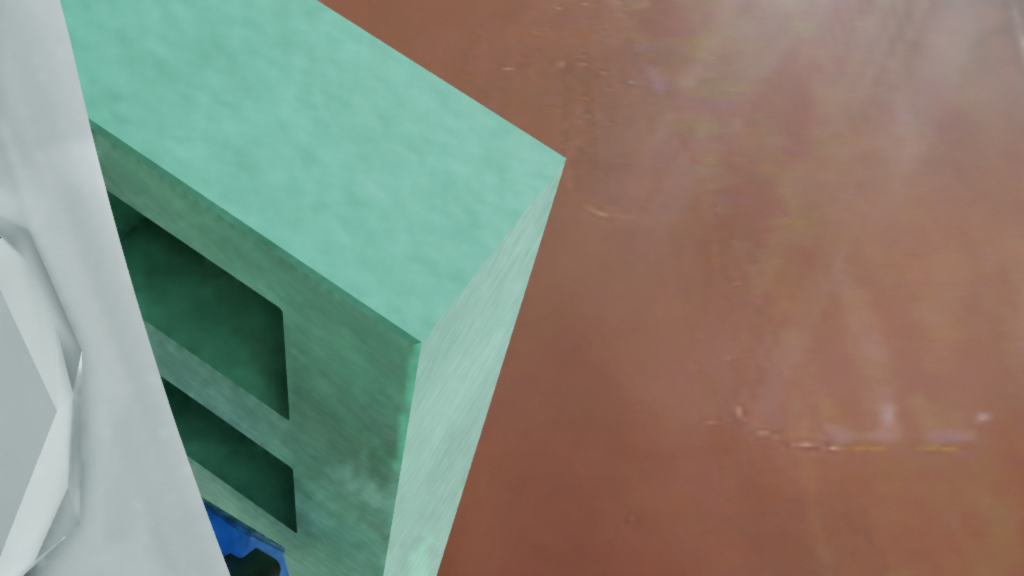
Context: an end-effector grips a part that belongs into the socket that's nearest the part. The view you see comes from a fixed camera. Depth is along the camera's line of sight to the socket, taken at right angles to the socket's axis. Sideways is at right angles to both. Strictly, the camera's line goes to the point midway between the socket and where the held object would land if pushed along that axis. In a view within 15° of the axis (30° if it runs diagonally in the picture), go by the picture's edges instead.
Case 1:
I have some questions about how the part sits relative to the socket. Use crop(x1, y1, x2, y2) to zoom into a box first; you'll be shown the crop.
crop(10, 66, 520, 576)
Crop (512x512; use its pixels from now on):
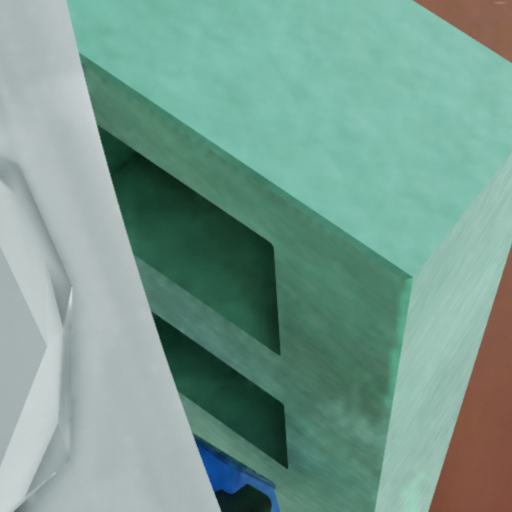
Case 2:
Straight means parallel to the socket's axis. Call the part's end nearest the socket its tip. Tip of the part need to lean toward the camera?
No
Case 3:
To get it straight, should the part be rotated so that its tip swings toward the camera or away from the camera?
Away from the camera
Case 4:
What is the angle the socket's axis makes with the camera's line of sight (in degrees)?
78
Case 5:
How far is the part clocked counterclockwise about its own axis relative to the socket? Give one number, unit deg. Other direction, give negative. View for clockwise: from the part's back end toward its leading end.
6
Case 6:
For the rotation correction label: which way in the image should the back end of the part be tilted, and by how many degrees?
Left, 7°
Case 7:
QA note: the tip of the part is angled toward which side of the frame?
Left
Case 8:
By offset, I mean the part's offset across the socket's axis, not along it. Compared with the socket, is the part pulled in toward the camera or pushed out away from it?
Pulled in
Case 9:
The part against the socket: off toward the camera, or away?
toward the camera
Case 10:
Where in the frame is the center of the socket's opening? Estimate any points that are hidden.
(198,377)
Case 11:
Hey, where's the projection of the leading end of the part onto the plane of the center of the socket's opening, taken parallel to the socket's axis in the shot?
(228,395)
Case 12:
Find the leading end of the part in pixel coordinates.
(194,435)
